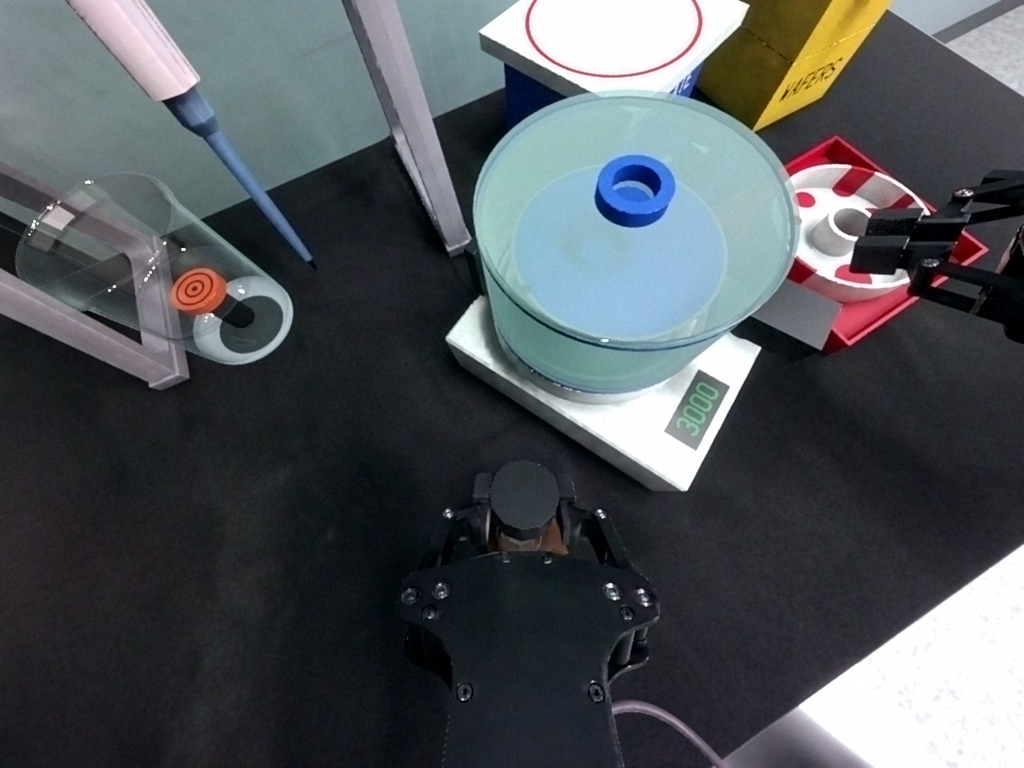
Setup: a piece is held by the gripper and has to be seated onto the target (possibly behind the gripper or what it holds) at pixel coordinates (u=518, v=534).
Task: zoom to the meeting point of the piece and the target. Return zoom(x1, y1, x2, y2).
zoom(430, 410, 620, 600)
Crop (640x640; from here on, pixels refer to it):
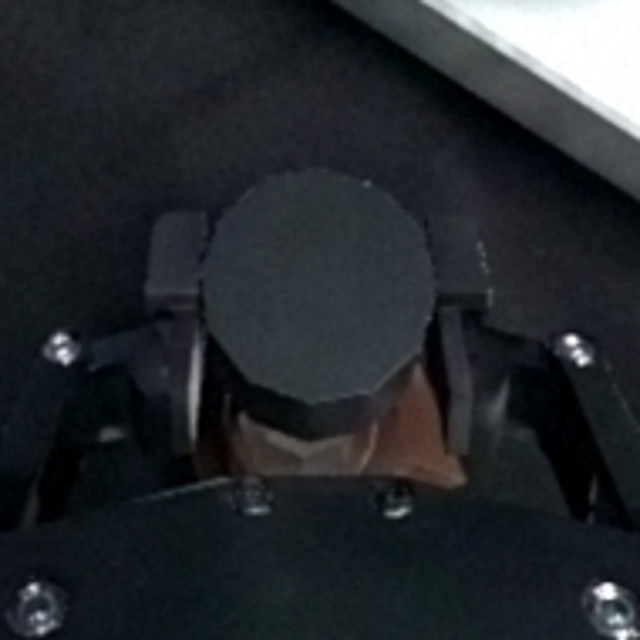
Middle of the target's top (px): x=299, y=420
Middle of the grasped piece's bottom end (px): x=314, y=327
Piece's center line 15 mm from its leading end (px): x=316, y=295
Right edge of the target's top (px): x=373, y=420
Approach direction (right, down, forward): [0.05, 0.30, 0.95]
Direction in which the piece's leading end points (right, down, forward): [0.00, 0.61, 0.79]
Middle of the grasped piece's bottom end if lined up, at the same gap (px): x=297, y=429
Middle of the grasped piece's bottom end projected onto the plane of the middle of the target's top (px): x=315, y=324

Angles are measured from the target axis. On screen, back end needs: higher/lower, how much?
Lower, 20°

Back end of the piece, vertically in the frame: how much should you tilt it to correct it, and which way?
20°, down

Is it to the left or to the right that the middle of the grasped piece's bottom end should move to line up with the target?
Left

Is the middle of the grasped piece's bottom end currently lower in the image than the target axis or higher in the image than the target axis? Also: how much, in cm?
Higher, 1.5 cm

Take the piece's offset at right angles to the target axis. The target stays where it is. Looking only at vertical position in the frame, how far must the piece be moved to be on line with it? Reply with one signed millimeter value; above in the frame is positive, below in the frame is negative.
-15 mm

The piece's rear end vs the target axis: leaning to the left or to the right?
Right
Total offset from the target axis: 1.5 cm
